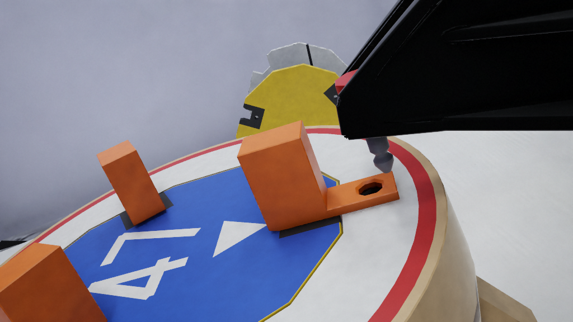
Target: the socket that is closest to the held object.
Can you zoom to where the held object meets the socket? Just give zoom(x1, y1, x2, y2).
zoom(320, 110, 430, 220)
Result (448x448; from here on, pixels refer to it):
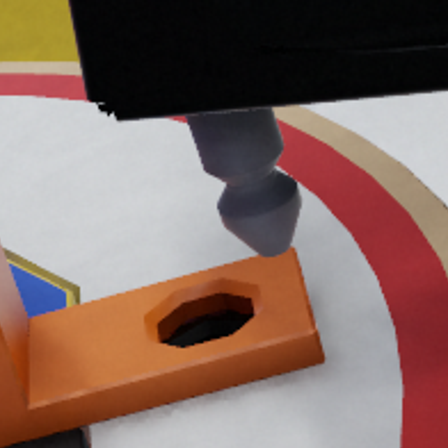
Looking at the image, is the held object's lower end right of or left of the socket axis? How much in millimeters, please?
6.5 mm right
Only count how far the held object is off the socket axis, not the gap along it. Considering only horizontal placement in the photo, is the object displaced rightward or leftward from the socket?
It's displaced rightward.
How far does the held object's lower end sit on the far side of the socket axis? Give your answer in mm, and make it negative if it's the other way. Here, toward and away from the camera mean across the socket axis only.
-4.7
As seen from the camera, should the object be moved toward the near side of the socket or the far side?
far
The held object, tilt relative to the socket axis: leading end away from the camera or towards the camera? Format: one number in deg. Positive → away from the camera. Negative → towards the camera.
+0.3
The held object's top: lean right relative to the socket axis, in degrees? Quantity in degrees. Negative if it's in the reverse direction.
-1.3
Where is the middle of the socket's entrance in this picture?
(203, 313)
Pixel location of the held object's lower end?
(275, 251)
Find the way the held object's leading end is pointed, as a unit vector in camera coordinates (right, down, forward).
[0.36, 0.85, 0.39]
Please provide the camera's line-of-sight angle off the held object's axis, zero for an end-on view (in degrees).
62.3
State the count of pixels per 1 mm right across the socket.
13.1
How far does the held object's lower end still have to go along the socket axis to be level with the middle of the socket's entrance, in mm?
5.8 mm
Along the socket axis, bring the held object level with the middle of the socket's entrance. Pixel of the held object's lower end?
(295, 317)
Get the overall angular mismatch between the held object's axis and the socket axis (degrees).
1.3
